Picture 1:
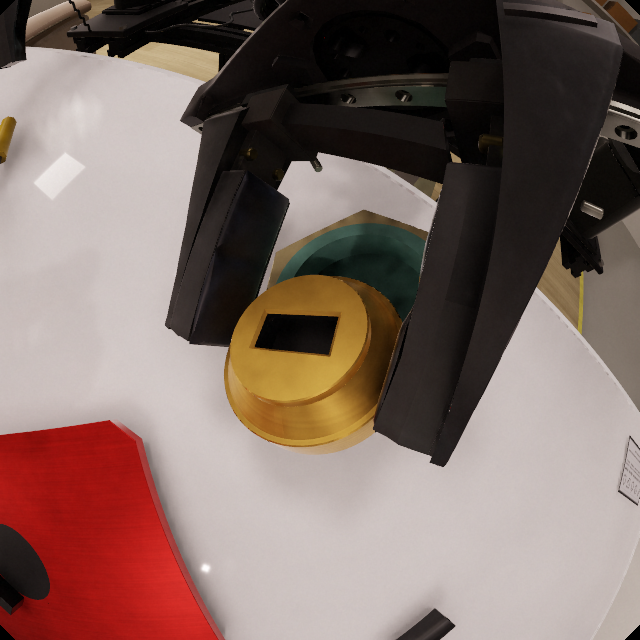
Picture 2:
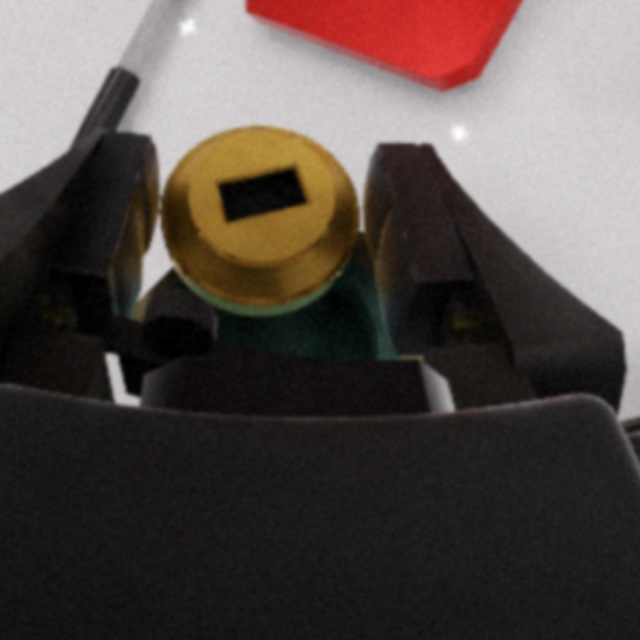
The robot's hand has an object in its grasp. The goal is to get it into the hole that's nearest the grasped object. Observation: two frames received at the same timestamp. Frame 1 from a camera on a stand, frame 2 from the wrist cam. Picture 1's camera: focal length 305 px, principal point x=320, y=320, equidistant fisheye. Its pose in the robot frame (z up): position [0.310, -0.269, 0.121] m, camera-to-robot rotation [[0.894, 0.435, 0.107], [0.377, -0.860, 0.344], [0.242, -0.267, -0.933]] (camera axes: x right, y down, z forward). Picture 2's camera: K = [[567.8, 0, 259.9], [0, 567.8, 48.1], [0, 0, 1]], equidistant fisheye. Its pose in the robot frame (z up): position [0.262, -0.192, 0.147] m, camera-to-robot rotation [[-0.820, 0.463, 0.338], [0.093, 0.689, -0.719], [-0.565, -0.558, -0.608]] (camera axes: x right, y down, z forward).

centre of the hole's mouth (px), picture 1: x=358, y=290
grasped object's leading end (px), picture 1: x=319, y=367
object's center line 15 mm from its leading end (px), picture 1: x=297, y=335
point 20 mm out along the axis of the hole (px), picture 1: x=346, y=245
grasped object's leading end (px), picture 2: x=259, y=225
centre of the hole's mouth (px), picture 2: x=273, y=345
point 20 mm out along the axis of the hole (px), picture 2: x=269, y=317
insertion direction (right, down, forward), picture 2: [0.06, 0.72, 0.69]
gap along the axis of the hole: 6.6 mm
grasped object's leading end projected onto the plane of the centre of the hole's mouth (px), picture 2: x=260, y=238
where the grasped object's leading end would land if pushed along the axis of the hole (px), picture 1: x=325, y=375
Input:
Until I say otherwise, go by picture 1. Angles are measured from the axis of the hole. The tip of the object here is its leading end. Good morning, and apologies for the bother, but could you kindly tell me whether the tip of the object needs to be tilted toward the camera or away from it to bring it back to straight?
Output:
Away
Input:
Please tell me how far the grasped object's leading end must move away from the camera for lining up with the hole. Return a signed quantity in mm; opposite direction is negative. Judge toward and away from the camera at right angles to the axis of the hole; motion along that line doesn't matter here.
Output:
20.1
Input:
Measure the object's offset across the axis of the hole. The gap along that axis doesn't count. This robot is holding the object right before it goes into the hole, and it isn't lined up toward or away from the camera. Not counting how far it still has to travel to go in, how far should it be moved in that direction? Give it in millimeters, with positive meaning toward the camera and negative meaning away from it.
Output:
-20.1 mm
